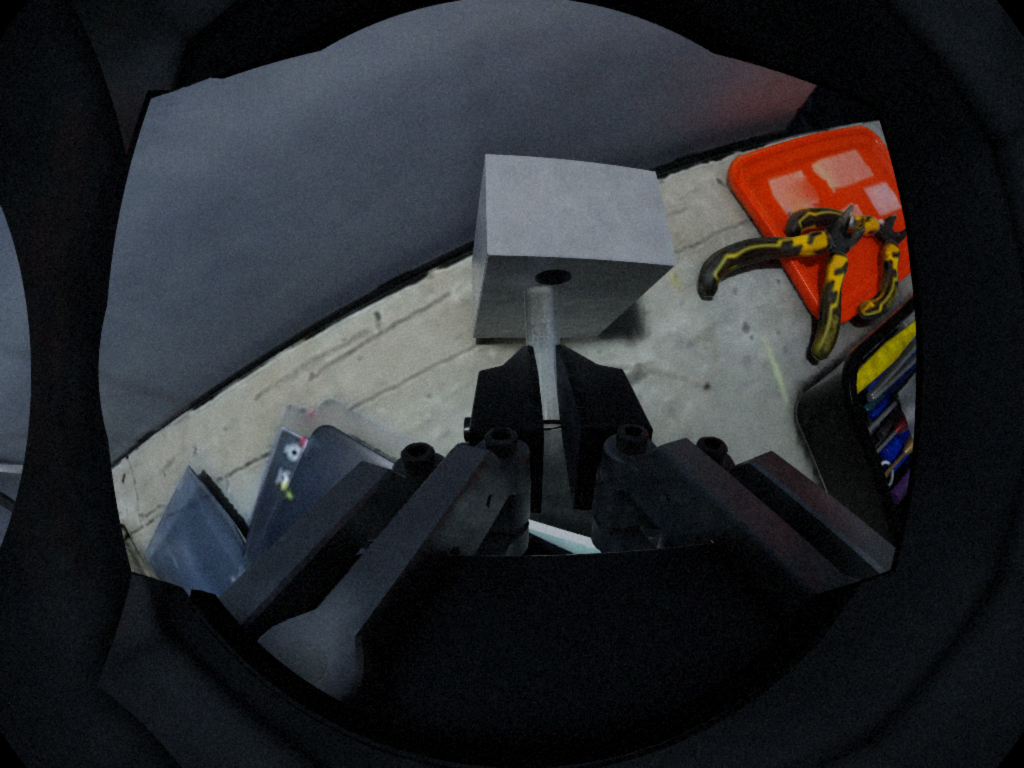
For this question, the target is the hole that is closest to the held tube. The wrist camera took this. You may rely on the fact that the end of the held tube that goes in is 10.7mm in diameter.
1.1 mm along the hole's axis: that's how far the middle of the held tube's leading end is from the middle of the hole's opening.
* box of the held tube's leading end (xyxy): [523, 283, 556, 299]
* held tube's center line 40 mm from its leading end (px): (546, 412)
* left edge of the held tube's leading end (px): (523, 292)
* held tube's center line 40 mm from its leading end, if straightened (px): (548, 415)
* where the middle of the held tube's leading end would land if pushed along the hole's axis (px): (539, 288)
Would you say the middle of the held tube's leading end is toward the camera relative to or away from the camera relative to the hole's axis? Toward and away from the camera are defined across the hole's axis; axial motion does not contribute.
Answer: away
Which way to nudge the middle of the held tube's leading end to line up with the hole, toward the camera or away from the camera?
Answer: toward
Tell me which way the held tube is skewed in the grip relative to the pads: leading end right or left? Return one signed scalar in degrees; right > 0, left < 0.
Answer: -1
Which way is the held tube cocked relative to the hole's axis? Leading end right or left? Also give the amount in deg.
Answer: 0 degrees
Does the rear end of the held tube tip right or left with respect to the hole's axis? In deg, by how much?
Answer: 0 degrees
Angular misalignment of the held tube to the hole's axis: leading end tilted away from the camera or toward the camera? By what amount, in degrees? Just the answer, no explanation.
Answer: away, 6 degrees
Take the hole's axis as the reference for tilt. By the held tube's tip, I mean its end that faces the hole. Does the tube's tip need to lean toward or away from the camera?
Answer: It needs to lean toward the camera.
